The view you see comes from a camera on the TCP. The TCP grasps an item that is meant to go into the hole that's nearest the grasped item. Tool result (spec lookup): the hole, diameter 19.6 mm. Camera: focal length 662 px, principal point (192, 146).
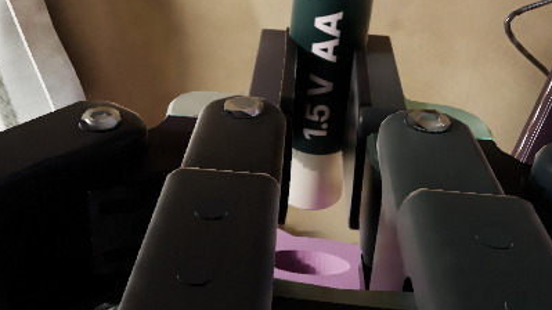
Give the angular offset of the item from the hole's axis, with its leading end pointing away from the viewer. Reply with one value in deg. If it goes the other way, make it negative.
30
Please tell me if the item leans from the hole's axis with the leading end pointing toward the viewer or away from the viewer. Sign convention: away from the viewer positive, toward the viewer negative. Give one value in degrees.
30
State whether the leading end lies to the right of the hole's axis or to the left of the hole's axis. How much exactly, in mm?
0.5 mm left
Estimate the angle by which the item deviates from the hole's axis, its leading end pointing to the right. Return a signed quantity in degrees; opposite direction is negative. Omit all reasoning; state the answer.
-3
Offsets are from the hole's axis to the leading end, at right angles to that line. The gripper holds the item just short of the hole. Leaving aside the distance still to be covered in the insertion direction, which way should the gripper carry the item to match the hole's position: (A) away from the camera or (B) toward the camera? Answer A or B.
A
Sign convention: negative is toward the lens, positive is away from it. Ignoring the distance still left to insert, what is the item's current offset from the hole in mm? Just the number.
-5.1
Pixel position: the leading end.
(308, 194)
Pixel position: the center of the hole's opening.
(305, 261)
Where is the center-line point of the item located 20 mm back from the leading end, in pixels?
(317, 119)
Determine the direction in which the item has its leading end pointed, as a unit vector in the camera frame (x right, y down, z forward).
[0.01, 0.80, 0.59]
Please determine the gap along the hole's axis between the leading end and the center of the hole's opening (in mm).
16.5
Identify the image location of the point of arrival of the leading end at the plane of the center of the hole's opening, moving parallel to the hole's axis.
(303, 267)
